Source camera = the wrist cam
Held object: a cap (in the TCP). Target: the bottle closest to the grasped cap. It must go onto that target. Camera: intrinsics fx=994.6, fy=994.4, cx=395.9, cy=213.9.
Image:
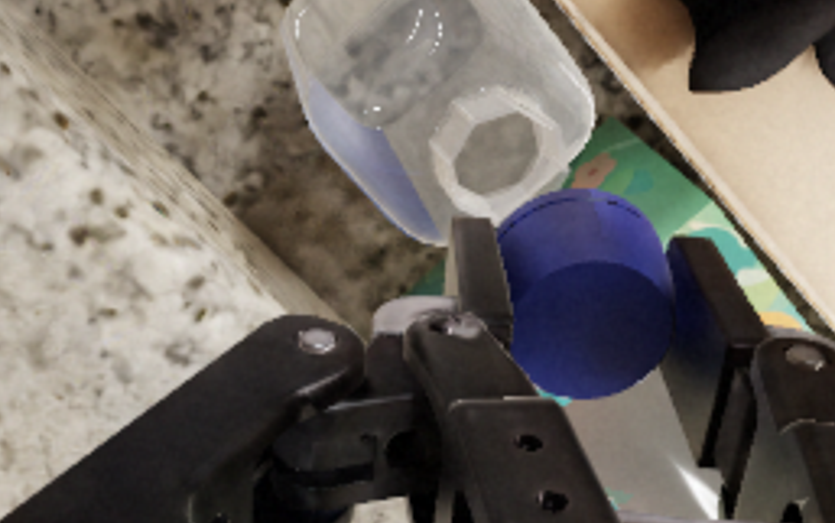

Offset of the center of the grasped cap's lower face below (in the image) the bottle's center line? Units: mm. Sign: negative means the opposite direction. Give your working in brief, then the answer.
Leading end at [571, 268], bottle at [508, 167]
Gap along the axis ≈ 31.5 mm
Pushed straight on, it lands at [520, 211]
Its miss has a component of 44.3 px down in the image
Scale that way ≈ 4.7 px/mm
Offset = 44.3 / 4.7 = 9.4 mm
Answer: 9.4

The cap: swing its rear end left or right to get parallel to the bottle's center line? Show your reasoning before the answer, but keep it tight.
Leading end at [571, 268]
20 mm back along its center line: [589, 327]
If it were straight, that would be at [613, 316]
The difference has a component of 22.1 px left
At about 6.12 px/mm, that's 22.1 / 6.12 = 3.6 mm
Its rear end leans asin(3.6 / 20) = 10° that way, so its leading end points right
Answer: Right

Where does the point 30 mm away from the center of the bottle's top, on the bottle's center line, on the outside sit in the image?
[555, 216]

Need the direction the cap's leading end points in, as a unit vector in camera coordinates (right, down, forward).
[0.02, -0.41, 0.91]
